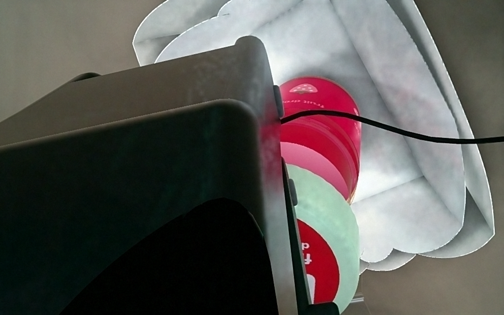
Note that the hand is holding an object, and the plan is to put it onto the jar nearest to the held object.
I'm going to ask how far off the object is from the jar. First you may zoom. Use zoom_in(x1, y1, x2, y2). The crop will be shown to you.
zoom_in(140, 35, 420, 315)
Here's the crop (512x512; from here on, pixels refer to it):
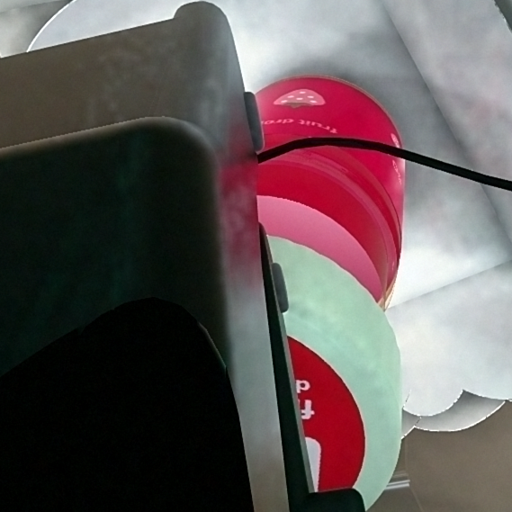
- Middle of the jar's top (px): [263, 304]
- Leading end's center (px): [245, 365]
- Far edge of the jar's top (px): [232, 392]
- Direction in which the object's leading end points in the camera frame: [0.22, -0.43, 0.87]
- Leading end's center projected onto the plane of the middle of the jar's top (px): [262, 315]
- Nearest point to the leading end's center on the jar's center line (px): [246, 353]

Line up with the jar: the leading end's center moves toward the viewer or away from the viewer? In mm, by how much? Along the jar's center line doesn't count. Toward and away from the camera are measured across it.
2.6 mm toward

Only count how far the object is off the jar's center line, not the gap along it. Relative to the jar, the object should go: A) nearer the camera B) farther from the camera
A

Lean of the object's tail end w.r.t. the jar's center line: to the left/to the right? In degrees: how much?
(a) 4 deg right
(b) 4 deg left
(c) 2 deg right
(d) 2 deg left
c

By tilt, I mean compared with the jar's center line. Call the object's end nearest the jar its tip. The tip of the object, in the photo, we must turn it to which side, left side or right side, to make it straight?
right
